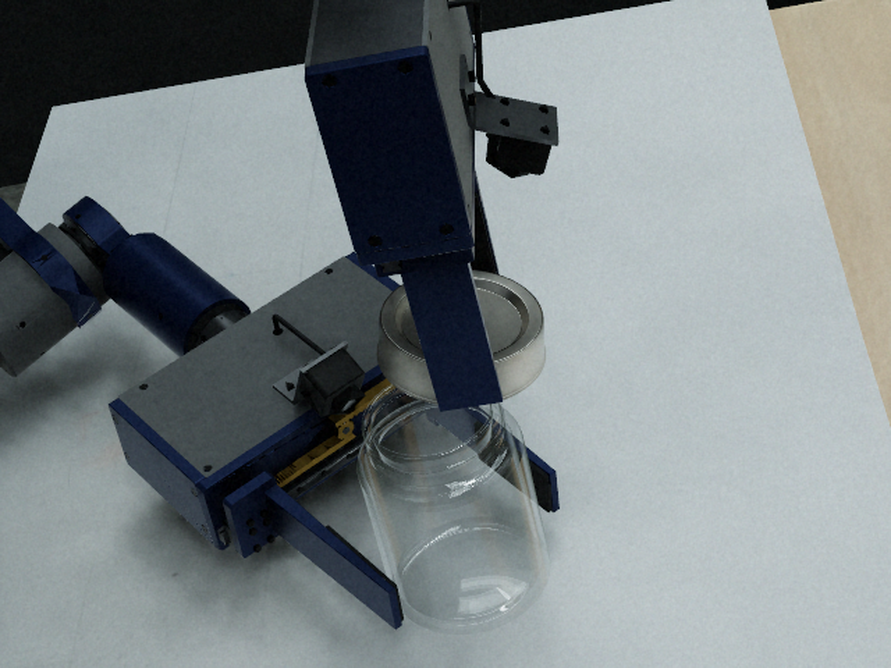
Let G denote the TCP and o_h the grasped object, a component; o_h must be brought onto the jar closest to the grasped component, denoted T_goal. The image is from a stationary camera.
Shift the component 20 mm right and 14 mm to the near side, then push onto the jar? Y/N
No. That move goes the wrong way. Tilt the component's rear end 10.7° left and 2.5° to the far side, pivoting on its leading end. Shift the component 20 mm left and 14 mm to the near side. Then push it straight on.
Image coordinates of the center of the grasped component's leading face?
(461, 353)
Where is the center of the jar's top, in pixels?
(429, 412)
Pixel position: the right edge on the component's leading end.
(544, 345)
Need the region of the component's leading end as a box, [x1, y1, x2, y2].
[377, 303, 546, 407]
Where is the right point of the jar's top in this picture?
(497, 395)
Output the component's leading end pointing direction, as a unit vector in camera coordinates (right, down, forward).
[0.00, 0.79, 0.61]
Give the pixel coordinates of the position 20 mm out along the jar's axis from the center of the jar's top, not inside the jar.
(420, 376)
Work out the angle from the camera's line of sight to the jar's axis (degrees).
51.8
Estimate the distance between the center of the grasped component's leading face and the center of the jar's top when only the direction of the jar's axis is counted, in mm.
16
